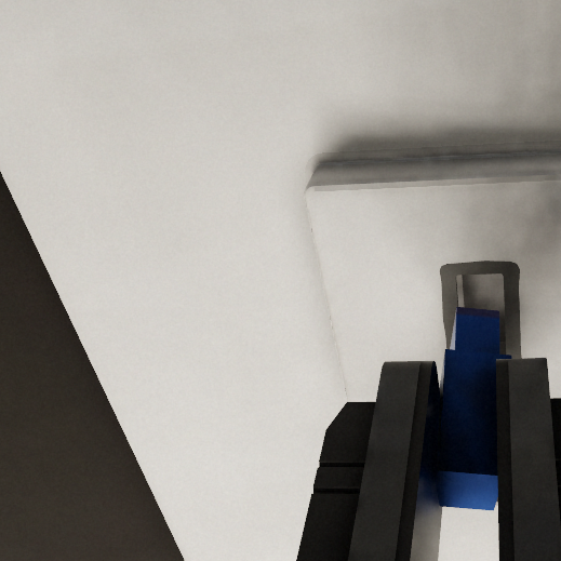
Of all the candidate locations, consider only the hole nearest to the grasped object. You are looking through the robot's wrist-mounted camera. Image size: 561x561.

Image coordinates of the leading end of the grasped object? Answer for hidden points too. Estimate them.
[470, 348]
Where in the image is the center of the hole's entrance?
[482, 327]
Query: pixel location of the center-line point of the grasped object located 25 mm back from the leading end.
[467, 486]
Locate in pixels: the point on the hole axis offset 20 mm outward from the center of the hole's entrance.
[476, 405]
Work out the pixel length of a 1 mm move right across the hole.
6.2
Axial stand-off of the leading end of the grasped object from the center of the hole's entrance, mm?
5.6 mm
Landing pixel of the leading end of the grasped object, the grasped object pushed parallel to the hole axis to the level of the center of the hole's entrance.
[472, 329]
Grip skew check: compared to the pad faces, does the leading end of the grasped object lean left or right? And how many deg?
0 degrees
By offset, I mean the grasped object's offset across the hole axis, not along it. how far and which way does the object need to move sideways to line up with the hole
1.6 mm right
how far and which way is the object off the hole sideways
1.6 mm left
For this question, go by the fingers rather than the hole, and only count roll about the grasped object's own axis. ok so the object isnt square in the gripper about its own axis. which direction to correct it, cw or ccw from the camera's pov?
ccw
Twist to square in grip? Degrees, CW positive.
-11°
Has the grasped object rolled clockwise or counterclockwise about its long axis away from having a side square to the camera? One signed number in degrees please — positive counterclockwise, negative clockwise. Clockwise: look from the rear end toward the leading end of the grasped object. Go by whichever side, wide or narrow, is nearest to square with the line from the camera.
-6
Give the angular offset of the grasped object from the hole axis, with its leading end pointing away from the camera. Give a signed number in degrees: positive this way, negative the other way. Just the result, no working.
-14
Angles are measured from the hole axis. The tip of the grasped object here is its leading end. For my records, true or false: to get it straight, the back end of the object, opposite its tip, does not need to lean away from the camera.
True
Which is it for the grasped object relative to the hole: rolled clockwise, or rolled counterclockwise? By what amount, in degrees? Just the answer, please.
clockwise, 11 degrees
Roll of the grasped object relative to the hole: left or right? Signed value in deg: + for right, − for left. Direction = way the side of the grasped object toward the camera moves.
11
